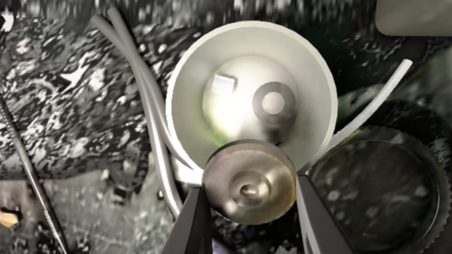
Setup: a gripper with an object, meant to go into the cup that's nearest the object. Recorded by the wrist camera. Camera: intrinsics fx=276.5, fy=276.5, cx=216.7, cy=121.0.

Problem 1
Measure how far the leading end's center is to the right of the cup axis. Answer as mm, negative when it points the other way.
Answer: 0.5

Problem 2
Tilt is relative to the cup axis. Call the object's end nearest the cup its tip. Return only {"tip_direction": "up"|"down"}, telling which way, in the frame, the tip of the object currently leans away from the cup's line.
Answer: {"tip_direction": "up"}

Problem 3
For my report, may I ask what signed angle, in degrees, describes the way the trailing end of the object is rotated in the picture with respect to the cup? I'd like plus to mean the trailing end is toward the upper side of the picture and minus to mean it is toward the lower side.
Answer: -17°

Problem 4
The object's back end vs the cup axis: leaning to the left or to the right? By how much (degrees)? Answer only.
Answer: Right, 1 deg

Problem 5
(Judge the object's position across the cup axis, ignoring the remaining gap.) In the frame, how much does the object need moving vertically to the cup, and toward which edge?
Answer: 23.5 mm, toward the top edge

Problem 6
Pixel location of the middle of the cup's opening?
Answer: (248, 108)

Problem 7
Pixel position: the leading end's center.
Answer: (249, 179)

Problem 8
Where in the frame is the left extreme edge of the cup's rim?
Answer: (170, 108)

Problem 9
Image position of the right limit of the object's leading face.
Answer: (296, 180)

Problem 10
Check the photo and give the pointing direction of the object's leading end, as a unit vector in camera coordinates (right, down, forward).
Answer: [0.10, -0.37, 0.92]

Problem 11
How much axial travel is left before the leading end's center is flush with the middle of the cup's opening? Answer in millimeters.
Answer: Hard to tell when looking along the axis: about 0 to 9 mm. A look from the side would settle it.

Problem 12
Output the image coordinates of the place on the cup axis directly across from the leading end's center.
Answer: (248, 109)

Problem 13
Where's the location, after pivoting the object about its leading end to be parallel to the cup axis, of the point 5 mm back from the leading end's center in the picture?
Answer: (248, 184)

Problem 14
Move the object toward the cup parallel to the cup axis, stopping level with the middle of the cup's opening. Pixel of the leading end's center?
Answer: (249, 173)
